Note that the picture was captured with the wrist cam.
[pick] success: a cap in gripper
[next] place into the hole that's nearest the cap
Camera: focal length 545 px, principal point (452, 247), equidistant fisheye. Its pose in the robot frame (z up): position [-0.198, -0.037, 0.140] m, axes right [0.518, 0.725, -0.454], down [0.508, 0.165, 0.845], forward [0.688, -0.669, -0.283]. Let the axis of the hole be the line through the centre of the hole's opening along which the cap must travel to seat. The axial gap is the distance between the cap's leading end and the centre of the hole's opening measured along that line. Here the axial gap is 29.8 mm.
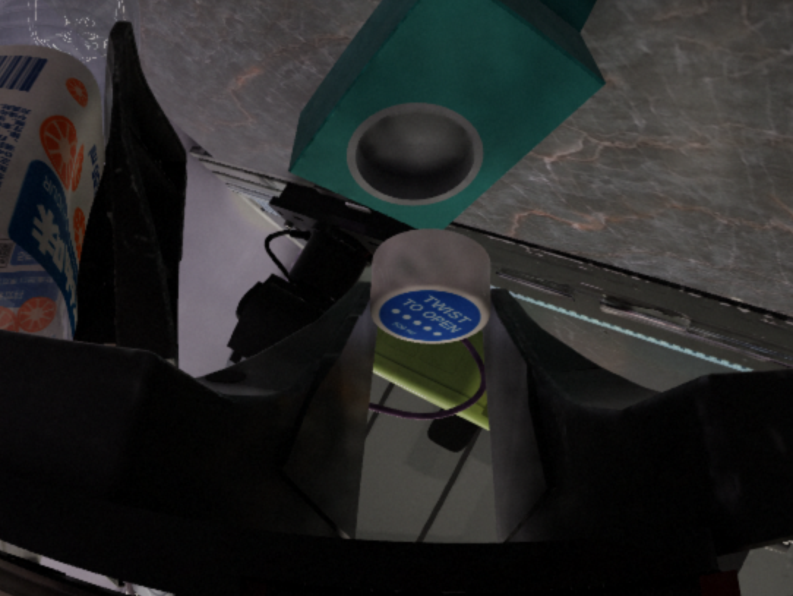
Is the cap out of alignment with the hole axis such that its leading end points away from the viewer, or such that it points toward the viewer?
Toward
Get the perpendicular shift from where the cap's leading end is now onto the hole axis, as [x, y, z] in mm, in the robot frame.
[-10.8, 2.7, -2.0]
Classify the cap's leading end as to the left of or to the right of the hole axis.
Right
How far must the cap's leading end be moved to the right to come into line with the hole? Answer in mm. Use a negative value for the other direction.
-2.8
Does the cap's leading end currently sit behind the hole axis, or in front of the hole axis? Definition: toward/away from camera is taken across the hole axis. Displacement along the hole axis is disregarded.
Behind
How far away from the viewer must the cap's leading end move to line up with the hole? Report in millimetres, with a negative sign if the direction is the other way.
-10.9
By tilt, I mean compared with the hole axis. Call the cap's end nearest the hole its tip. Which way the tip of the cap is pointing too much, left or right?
It points too much to the right.
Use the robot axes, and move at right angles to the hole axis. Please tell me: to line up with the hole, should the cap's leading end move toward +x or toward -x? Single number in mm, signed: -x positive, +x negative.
10.8
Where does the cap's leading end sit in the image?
(431, 265)
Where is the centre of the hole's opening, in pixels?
(415, 158)
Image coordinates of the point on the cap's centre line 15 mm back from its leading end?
(429, 315)
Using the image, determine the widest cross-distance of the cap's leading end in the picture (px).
118 px
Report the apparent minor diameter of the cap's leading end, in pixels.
68 px
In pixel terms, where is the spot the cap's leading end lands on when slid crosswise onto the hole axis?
(418, 239)
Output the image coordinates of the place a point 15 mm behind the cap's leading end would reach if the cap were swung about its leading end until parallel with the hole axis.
(434, 314)
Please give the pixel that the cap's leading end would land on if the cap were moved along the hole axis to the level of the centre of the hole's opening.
(426, 185)
